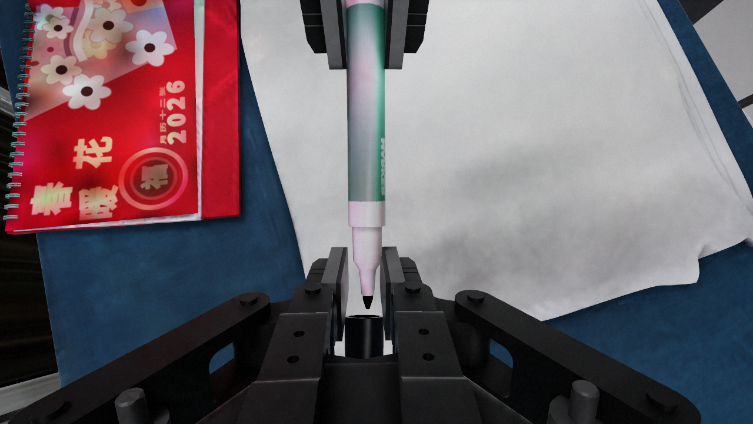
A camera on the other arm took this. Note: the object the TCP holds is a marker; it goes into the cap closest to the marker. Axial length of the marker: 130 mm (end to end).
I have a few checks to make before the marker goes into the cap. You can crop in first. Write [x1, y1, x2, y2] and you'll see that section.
[290, 240, 400, 350]
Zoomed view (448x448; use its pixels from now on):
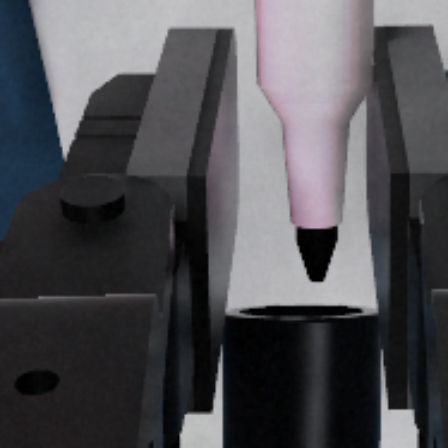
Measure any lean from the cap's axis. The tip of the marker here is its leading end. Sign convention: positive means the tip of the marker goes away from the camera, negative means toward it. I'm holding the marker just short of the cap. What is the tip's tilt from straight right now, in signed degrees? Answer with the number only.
15
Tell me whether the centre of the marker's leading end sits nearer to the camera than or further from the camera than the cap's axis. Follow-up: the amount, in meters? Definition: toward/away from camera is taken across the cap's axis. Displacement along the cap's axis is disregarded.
Hard to tell from this view: somewhere between 0.0010 m nearer and 0.0100 m further. I'd look again from closer, or from another side.
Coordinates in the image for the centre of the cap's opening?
[301, 311]
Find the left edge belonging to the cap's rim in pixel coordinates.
[239, 311]
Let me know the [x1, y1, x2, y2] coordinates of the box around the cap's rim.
[239, 305, 364, 317]
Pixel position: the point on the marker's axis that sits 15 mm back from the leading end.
[315, 131]
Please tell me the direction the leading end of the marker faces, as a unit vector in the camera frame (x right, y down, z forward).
[0.01, 1.00, 0.08]
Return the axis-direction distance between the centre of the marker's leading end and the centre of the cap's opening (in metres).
0.0030 m
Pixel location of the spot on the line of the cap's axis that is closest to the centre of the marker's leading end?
[301, 280]
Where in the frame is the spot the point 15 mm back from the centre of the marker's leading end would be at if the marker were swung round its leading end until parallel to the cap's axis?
[316, 127]
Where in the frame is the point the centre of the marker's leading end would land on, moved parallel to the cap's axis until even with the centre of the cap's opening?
[317, 310]
